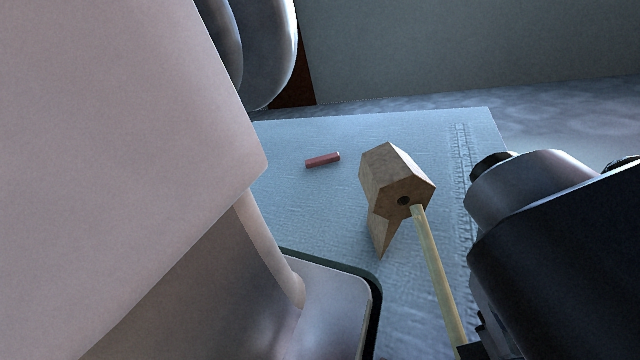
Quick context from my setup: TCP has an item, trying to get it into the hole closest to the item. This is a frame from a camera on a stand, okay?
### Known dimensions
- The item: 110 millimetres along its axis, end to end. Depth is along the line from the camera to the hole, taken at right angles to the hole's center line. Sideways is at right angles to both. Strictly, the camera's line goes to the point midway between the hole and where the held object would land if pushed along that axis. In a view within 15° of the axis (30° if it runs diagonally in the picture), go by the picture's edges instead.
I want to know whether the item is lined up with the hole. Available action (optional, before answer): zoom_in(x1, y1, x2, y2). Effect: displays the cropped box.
zoom_in(380, 140, 480, 240)
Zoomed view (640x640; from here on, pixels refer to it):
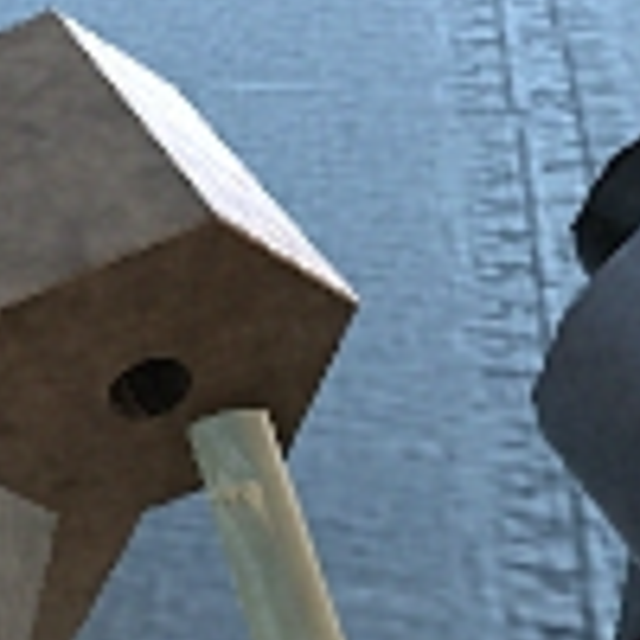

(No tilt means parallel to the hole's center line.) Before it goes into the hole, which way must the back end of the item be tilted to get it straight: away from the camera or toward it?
The back end must be tilted 22° toward the camera.

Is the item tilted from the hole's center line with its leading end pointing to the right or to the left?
Right

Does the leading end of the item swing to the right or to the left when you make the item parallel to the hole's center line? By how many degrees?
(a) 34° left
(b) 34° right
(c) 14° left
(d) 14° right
c

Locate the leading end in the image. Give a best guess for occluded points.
(227,423)

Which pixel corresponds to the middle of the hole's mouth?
(149,389)

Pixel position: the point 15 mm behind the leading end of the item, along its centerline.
(275,573)

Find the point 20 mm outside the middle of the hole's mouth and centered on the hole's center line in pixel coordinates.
(237,534)

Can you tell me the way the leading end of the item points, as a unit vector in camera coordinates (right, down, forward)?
[-0.08, -0.88, 0.46]

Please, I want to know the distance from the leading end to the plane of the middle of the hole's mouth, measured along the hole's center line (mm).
8 mm

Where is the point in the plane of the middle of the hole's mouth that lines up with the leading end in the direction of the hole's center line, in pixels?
(192,369)

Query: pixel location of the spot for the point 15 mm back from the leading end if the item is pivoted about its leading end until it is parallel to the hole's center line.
(303,539)
